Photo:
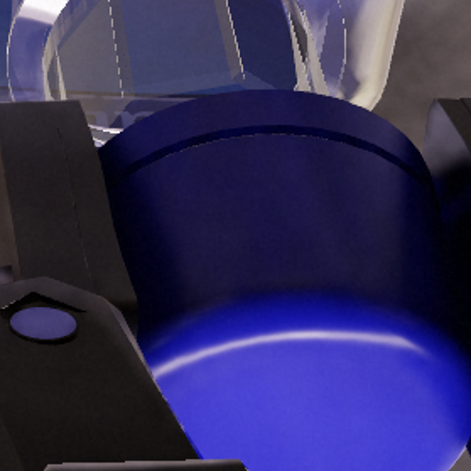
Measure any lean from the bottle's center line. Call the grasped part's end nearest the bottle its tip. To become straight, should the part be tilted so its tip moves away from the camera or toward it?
It should be tilted so its tip moves away from the camera.
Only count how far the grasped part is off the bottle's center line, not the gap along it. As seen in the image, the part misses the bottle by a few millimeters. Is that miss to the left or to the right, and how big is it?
To the right, 3.1 mm
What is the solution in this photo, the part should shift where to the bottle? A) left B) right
A
